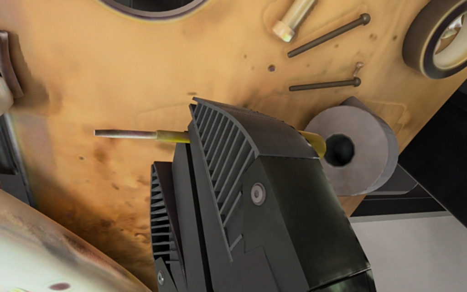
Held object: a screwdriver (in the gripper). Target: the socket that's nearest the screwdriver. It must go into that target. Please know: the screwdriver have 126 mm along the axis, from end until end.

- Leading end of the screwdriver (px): (315, 147)
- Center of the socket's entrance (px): (337, 150)
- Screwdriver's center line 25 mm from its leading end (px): (288, 145)
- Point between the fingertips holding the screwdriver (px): (194, 133)
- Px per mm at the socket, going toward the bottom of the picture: 1.5
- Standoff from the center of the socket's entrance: 22.7 mm
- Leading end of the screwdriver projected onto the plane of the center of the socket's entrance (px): (331, 149)
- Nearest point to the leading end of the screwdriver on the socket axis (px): (321, 148)
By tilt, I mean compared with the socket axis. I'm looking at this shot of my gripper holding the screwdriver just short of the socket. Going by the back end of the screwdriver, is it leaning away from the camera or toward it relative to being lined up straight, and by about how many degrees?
Away from the camera, 6.7°
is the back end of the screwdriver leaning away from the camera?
yes
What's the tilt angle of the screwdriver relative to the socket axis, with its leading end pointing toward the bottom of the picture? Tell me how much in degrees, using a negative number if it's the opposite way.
-1.4
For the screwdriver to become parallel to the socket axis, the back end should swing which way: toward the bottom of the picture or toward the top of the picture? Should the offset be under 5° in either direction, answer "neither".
neither
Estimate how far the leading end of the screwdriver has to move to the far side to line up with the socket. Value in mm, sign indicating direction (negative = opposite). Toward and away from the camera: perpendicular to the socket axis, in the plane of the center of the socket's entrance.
-4.4
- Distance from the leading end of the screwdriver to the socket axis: 4.4 mm
